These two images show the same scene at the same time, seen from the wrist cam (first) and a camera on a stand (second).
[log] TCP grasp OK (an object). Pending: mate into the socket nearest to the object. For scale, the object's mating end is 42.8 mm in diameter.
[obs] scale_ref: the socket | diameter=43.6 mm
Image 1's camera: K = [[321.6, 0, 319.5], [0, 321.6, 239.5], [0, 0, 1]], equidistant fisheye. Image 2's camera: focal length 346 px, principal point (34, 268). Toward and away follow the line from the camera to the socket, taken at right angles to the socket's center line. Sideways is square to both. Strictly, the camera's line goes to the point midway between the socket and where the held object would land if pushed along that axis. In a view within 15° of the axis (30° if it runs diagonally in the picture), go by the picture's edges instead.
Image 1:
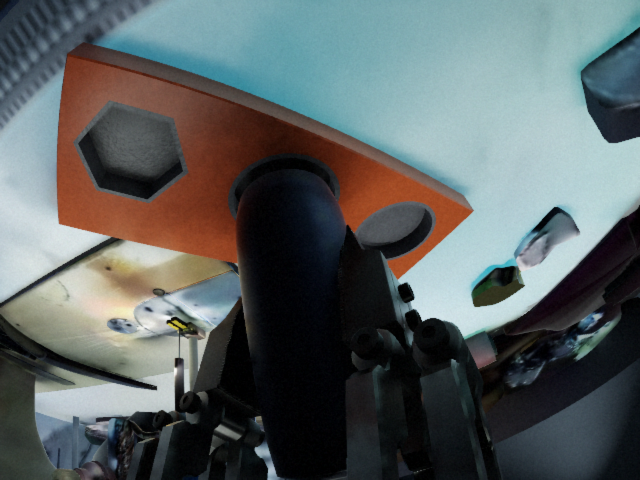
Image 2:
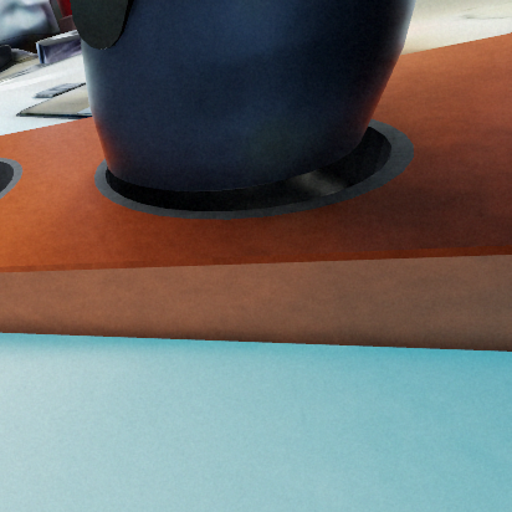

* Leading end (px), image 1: (285, 204)
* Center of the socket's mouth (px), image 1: (284, 200)
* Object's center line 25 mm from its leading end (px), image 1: (294, 249)
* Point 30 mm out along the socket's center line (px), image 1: (294, 255)
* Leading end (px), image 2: (215, 150)
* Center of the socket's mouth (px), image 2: (225, 153)
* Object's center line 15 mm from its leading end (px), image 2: (218, 61)
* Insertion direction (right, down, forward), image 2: [0.25, 0.80, 0.55]
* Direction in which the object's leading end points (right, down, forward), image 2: [0.25, 0.80, 0.55]
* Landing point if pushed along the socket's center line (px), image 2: (215, 151)
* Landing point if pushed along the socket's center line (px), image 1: (285, 204)
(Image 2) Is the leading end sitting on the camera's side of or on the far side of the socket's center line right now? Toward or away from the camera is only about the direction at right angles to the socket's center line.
Far side
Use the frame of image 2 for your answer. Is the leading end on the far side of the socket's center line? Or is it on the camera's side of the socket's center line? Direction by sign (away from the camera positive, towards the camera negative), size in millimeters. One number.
1.7
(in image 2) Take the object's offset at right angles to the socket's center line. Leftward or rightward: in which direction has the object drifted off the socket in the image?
Leftward
